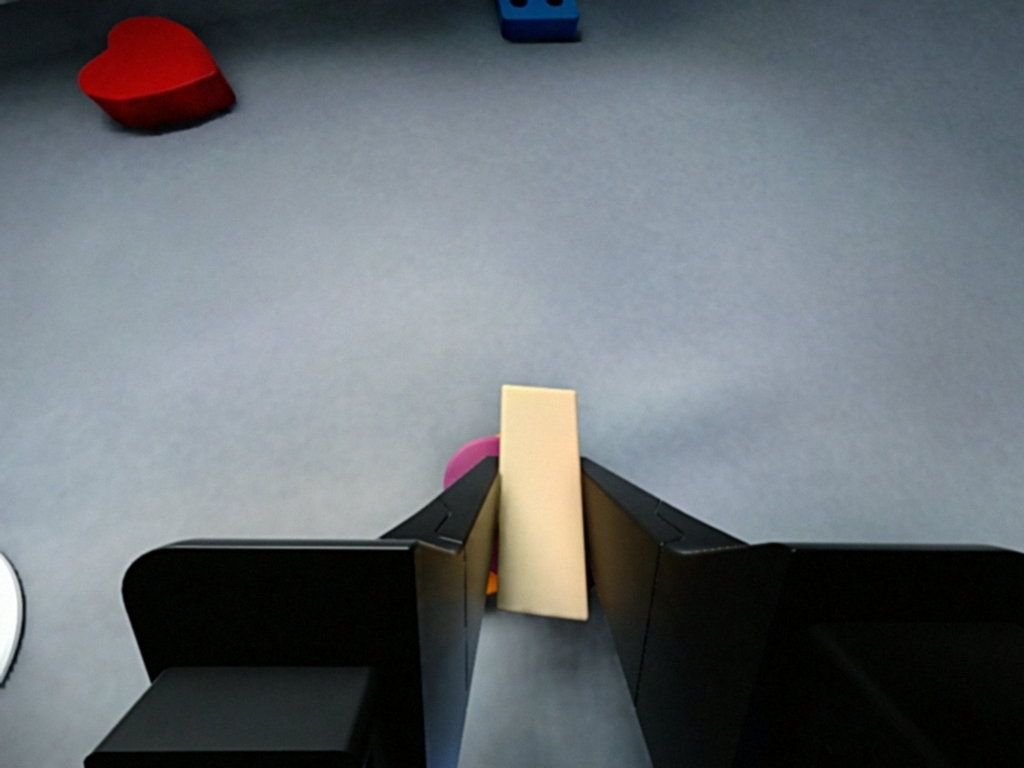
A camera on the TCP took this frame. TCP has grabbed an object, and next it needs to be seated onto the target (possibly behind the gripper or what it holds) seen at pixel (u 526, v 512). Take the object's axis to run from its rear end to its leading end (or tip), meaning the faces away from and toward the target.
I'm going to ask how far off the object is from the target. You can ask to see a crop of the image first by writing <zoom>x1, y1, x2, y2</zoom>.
<zoom>350, 360, 730, 740</zoom>
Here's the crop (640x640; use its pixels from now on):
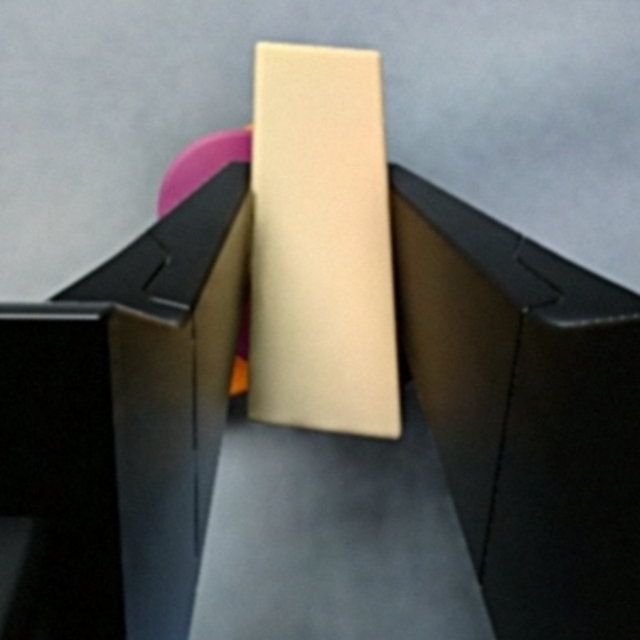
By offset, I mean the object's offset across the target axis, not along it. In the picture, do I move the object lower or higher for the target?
Move it lower in the picture.
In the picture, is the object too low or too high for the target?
It's too high in the picture.
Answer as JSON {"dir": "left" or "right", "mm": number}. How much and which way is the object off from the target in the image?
{"dir": "right", "mm": 2.3}
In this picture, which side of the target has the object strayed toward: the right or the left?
It has strayed toward the right.
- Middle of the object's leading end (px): (309, 220)
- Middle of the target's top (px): (297, 257)
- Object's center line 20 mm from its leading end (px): (321, 223)
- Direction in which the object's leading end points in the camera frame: [-0.04, 0.27, 0.96]
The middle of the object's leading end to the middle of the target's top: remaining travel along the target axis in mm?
Unclear when looking along the axis: probably 0 to 11 mm. A side view would help.
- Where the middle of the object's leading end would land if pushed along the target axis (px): (308, 220)
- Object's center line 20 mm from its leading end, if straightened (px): (323, 225)
